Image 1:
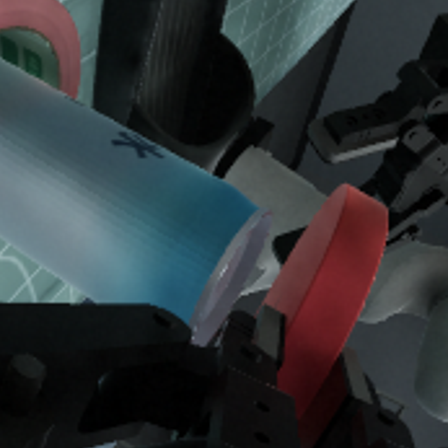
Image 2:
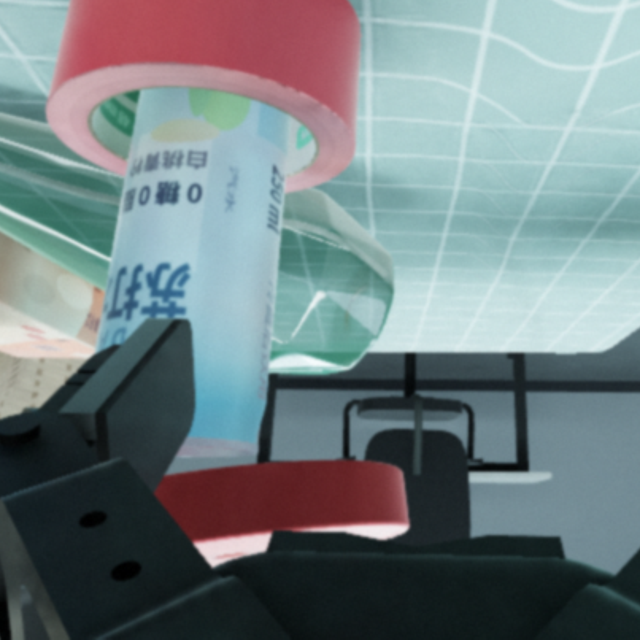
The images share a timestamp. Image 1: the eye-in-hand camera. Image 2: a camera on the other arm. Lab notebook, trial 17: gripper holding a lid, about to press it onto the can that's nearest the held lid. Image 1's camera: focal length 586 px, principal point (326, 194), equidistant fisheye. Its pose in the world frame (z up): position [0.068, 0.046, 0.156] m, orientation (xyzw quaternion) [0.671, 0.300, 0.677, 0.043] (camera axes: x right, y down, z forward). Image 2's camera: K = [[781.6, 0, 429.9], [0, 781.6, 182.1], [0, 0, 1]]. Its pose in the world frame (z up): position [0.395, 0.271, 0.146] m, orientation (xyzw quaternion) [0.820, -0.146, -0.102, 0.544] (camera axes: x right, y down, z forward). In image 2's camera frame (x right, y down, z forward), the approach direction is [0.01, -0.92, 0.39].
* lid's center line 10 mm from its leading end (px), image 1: (299, 324)
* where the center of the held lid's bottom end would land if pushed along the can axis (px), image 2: (233, 449)
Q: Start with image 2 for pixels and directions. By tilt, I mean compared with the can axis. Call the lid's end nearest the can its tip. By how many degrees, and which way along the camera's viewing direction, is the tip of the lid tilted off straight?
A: 7° away from the camera
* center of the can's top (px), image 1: (232, 284)
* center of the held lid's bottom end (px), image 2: (228, 497)
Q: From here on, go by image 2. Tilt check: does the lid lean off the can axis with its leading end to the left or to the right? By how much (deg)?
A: left, 7 degrees
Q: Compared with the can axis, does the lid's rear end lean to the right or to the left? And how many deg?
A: right, 7 degrees
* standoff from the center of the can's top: 12 mm
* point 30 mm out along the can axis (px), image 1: (322, 333)
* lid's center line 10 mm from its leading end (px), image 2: (229, 536)
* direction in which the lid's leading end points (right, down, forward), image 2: [-0.14, -0.87, 0.47]
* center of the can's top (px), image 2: (172, 451)
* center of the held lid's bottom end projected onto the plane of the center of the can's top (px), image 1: (240, 292)
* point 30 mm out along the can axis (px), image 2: (158, 565)
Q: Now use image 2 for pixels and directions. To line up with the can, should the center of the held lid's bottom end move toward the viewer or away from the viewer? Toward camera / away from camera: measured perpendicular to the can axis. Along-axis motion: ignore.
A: away
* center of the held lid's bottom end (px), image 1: (272, 310)
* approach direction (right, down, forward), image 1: [-0.88, -0.46, 0.08]
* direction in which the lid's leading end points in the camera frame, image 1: [-0.87, -0.49, -0.10]
